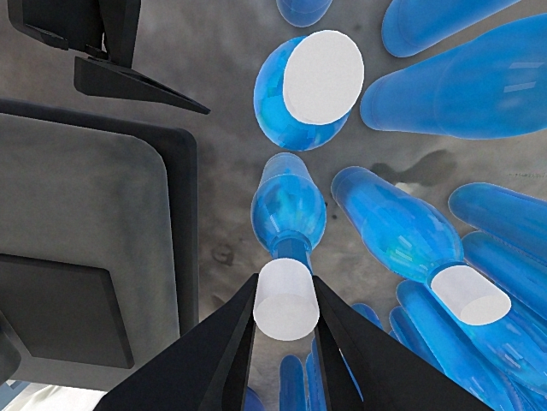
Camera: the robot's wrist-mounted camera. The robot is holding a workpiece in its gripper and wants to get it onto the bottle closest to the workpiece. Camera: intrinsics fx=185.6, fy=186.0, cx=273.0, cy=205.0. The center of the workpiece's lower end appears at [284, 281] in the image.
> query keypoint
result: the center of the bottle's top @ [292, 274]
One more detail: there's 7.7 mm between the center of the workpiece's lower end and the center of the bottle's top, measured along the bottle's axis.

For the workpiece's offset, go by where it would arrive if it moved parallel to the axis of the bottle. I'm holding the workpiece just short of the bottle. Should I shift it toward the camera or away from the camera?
I should shift it away from the camera.

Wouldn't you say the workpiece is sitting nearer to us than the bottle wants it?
Yes

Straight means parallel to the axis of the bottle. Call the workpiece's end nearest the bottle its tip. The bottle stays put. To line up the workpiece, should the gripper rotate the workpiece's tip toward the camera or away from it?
Rotate the tip 6° toward the camera.

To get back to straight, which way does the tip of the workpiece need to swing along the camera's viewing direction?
Toward the camera

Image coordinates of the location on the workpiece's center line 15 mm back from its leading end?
[285, 302]

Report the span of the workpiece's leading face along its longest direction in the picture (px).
54

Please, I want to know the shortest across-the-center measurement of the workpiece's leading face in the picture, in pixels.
44

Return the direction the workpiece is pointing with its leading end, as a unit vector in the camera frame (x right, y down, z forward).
[0.04, -0.32, 0.95]

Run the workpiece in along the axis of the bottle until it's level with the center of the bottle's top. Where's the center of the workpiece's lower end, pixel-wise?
[284, 271]

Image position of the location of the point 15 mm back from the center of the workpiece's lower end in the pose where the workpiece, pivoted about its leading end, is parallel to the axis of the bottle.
[285, 304]
